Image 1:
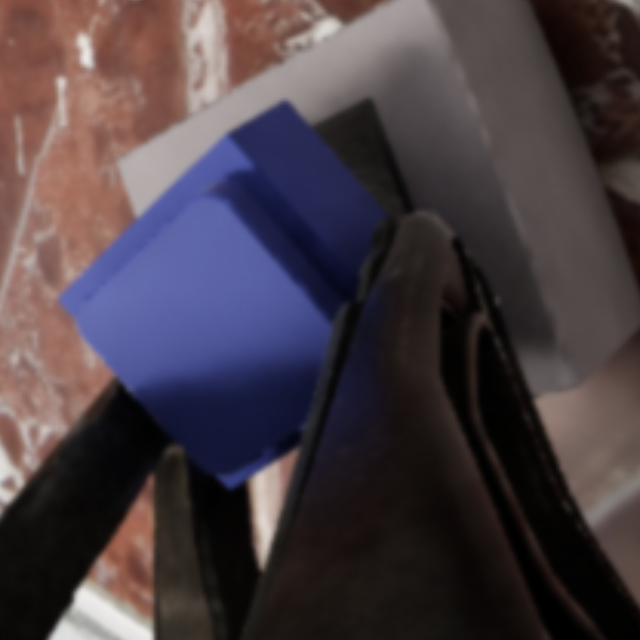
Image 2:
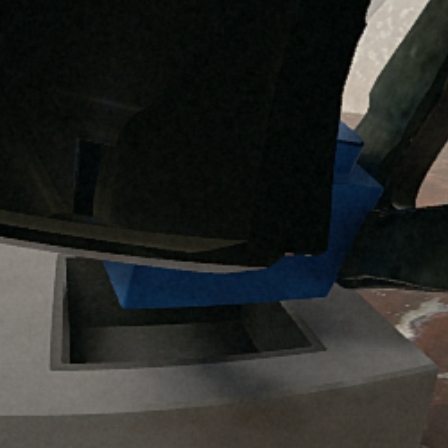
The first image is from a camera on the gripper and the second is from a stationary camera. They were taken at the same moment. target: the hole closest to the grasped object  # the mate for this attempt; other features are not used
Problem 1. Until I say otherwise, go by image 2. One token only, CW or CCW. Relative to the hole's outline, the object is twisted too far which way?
CCW
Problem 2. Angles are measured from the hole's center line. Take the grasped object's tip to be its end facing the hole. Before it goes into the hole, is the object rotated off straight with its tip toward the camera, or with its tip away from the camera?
It's rotated with its tip away from the camera.
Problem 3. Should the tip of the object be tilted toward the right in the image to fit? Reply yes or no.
yes
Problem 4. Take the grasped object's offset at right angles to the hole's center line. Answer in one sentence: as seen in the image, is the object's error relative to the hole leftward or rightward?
Its error is rightward.
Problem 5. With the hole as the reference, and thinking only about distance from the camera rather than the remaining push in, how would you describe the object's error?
Further from the camera than the target
